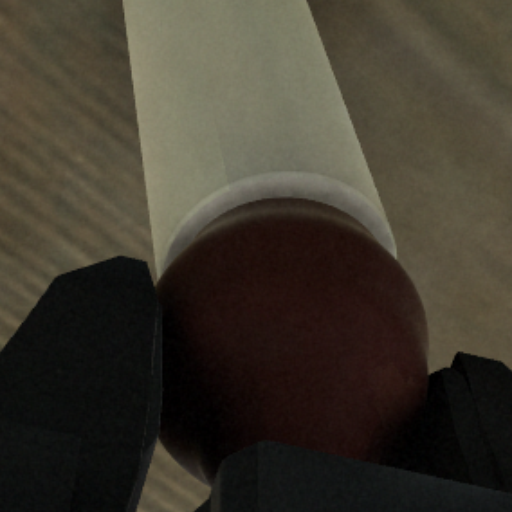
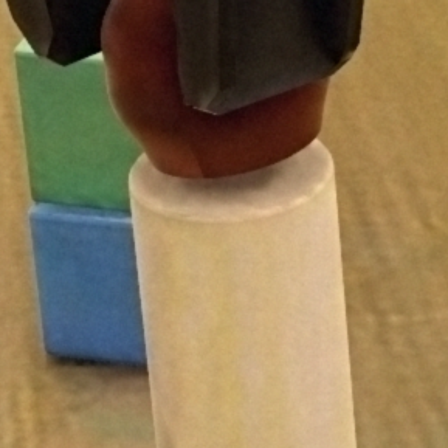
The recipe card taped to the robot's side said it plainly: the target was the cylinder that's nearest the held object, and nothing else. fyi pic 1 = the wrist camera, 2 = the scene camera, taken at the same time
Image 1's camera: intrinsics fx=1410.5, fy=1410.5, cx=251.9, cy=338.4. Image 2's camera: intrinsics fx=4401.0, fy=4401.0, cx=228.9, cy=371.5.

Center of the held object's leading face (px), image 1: (284, 286)
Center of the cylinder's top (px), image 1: (280, 281)
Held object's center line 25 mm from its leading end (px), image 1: (285, 429)
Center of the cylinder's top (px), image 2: (230, 166)
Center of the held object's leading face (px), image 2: (235, 139)
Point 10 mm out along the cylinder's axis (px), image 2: (224, 103)
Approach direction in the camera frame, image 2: [0.08, 0.86, 0.50]
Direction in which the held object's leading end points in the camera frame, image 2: [0.21, 0.88, 0.43]
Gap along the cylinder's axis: 4 mm
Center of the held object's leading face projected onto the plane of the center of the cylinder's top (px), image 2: (237, 161)
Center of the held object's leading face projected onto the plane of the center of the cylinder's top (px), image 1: (280, 269)
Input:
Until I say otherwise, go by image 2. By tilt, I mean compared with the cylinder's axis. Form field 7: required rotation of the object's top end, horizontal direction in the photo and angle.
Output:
Right, 7°
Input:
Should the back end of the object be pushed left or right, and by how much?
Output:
Right, 7°
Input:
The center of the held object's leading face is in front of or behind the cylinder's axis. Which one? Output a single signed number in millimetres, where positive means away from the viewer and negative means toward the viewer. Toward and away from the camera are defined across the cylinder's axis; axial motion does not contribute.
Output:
1
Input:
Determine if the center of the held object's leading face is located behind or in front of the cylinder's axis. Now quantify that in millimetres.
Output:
Behind, 1 mm
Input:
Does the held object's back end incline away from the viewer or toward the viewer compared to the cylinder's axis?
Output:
Away
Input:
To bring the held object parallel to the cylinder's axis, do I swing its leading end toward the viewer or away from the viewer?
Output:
Away
